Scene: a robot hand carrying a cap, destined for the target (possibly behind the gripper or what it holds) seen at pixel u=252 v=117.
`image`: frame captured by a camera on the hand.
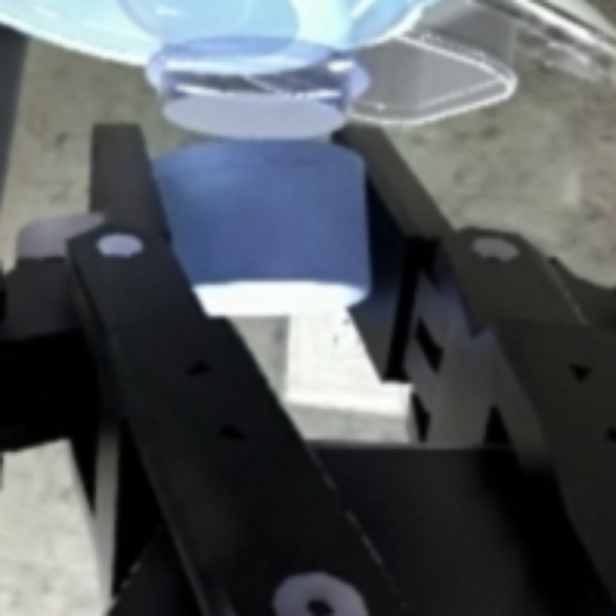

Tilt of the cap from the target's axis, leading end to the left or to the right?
left
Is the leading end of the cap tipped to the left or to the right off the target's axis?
left
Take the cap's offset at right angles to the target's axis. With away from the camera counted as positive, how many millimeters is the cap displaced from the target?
4 mm
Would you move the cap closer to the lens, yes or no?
Yes
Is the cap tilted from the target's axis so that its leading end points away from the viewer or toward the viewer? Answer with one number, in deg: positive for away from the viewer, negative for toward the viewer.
3
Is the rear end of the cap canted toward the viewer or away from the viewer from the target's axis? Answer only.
toward
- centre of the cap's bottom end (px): (251, 168)
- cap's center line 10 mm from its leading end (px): (255, 238)
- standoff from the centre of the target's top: 6 mm
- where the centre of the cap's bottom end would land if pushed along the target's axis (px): (254, 124)
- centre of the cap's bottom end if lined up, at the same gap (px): (249, 162)
